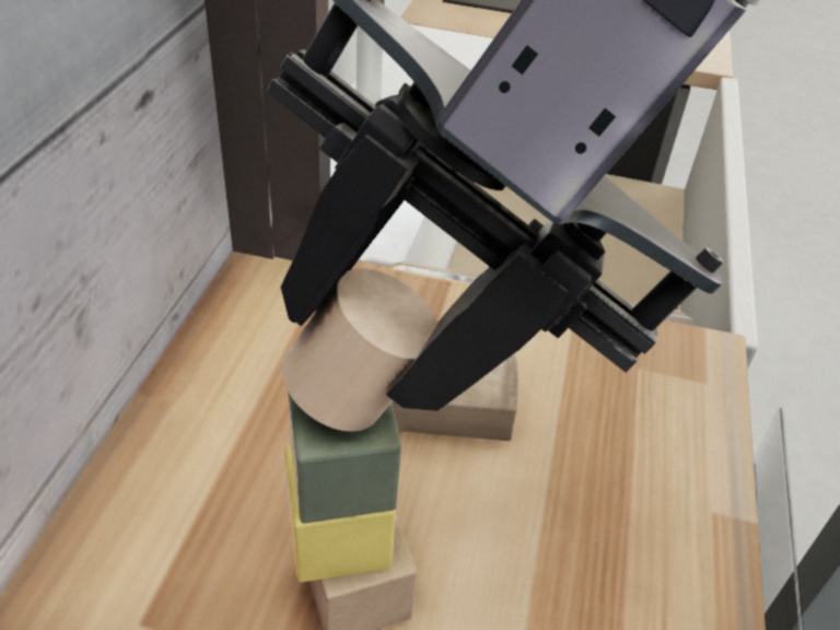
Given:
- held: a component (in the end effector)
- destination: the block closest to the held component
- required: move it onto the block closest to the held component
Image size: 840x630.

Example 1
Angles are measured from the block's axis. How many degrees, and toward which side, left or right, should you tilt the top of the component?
29 degrees, left
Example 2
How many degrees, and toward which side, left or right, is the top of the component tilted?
29 degrees, right
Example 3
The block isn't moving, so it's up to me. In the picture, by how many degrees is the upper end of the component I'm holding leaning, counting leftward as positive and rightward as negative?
-29°
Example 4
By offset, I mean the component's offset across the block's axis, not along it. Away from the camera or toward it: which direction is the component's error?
Away from the camera.
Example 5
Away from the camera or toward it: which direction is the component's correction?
Toward the camera.
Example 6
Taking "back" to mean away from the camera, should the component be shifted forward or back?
forward
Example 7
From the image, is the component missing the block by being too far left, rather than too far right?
Yes
